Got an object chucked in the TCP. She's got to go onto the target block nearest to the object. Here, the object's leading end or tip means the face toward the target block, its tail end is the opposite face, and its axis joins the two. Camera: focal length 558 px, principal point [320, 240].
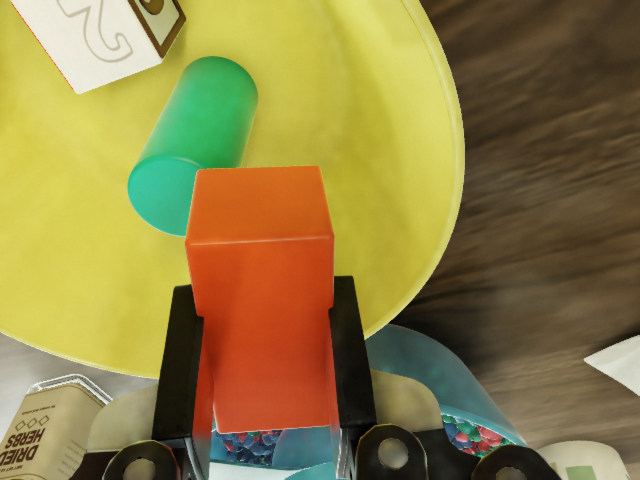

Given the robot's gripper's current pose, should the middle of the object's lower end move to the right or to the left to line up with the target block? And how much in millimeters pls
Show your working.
Leading end at [265, 266], target block at [178, 199]
Gap along the axis ≈ 14.8 mm
Pushed straight on, it lands at [272, 229]
Its miss has a component of 98.8 px to the right
Scale that way ≈ 3.65 px/mm
Offset = 98.8 / 3.65 = 27.1 mm
Final answer: Left, 27.1 mm
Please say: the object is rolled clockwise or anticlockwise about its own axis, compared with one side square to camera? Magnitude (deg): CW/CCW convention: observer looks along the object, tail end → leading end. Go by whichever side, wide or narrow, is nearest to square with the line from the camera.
Anticlockwise, 2°
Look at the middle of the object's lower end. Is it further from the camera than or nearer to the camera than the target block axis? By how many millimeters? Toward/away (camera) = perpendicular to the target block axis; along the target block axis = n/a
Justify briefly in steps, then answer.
Leading end at [265, 266], target block at [178, 199]
Gap along the axis ≈ 14.8 mm
Pushed straight on, it lands at [272, 229]
Its miss has a component of 2.2 px further from the camera
Scale that way ≈ 2.7 px/mm
Offset = 2.2 / 2.7 = 0.8 mm
Final answer: Further, 0.8 mm
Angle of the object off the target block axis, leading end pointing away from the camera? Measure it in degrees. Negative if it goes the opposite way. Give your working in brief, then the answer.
Leading end at [265, 266]
20 mm back along its center line: [266, 318]
If it were straight, that would be at [254, 325]
The difference has a component of 8.3 px nearer to the camera
At about 2.76 px/mm, that's 8.3 / 2.76 = 3.0 mm
Its tail end leans asin(3.0 / 20) = 9° that way, so its leading end points further from the camera
Final answer: 9
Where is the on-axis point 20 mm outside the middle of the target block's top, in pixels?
[158, 249]
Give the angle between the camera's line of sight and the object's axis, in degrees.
38°
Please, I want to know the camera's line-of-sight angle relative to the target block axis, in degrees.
41°
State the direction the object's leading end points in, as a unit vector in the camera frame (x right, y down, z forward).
[-0.09, -0.58, 0.81]
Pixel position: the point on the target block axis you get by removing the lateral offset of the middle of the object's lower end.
[163, 235]
